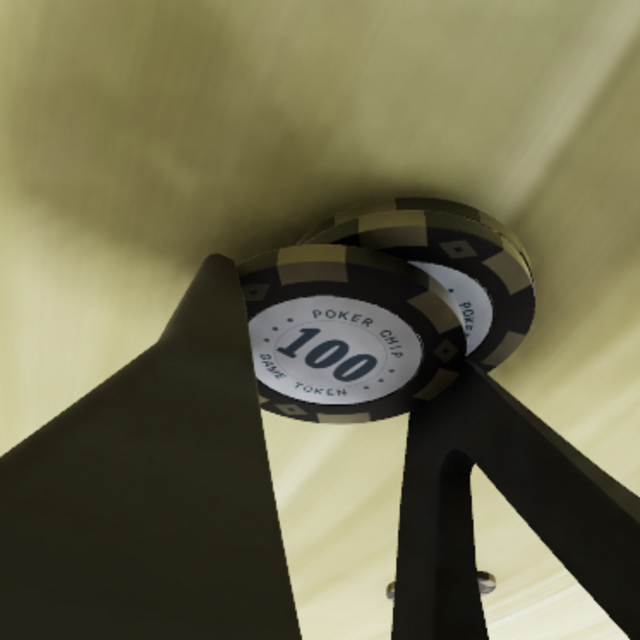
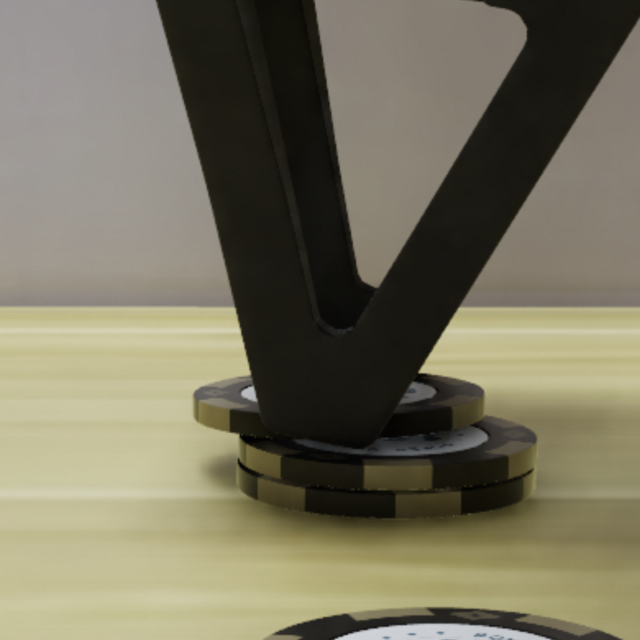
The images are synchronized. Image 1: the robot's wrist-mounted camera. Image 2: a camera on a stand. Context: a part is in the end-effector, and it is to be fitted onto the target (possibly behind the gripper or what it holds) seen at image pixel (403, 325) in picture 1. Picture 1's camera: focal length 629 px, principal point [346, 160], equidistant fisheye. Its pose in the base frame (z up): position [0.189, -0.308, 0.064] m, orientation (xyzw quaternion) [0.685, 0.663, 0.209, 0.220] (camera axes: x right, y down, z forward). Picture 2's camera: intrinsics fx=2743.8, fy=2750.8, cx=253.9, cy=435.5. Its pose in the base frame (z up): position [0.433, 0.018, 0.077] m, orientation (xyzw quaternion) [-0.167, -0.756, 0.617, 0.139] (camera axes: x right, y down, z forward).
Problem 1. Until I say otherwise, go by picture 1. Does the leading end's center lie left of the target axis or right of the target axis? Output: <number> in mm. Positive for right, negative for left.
-11
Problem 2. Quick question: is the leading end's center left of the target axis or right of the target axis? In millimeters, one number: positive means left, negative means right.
11
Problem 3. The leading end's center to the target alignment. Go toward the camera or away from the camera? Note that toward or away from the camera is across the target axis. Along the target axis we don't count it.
Toward
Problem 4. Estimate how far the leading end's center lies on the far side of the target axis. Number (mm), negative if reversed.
2
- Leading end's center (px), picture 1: [331, 339]
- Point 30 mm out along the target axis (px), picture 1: [416, 511]
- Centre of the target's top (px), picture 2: [387, 434]
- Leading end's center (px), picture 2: [338, 415]
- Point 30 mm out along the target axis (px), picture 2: [391, 211]
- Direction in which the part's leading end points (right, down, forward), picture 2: [0.01, 0.98, 0.17]
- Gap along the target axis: 1 mm
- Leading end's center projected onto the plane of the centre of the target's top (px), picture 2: [338, 420]
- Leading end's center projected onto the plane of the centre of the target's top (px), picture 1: [331, 335]
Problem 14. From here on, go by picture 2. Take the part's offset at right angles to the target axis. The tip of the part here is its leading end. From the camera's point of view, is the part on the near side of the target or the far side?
The far side.
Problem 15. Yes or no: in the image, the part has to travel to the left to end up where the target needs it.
No
